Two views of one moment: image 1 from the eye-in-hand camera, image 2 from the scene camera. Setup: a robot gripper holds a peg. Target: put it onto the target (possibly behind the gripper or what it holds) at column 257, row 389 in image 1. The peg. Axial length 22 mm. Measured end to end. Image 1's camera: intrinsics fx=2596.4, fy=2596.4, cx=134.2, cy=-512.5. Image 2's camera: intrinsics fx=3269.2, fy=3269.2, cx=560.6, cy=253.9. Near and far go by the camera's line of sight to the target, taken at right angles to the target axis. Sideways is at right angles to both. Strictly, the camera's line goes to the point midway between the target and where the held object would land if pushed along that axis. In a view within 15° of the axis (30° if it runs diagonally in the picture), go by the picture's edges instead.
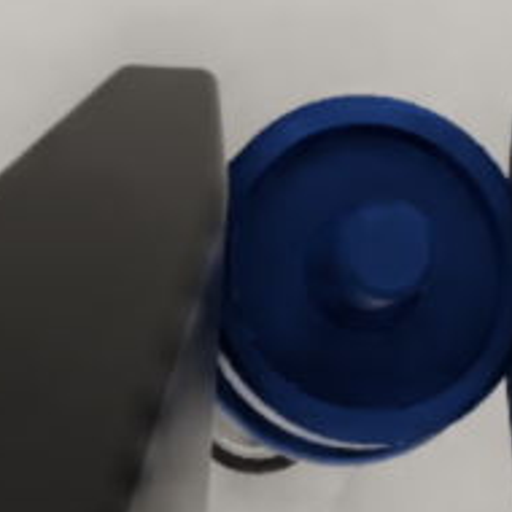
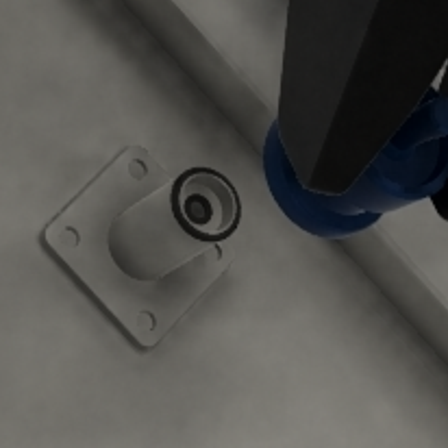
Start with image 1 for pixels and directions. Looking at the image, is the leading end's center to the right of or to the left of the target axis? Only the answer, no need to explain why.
Right
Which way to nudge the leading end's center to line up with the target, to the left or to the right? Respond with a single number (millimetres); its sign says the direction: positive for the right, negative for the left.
-0.6
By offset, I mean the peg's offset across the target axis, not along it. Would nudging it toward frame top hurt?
Yes
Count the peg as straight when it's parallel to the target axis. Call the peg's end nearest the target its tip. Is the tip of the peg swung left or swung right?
It's swung right.
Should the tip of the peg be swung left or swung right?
It should be swung left.
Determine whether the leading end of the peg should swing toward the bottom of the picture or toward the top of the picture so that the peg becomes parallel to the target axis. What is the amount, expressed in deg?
Up, 3 degrees
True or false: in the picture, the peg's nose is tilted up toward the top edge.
False
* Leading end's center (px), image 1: (334, 294)
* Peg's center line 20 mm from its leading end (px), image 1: (382, 252)
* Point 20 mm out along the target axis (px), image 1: (307, 395)
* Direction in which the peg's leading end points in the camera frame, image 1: [-0.02, 0.37, 0.93]
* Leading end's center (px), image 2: (321, 170)
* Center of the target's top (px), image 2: (208, 203)
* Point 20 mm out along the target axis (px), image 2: (300, 145)
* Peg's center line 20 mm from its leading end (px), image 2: (435, 119)
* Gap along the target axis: 24.9 mm
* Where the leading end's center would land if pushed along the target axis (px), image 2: (204, 241)
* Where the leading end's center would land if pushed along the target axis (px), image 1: (267, 303)
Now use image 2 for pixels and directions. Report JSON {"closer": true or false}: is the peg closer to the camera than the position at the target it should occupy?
{"closer": true}
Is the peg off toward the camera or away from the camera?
toward the camera
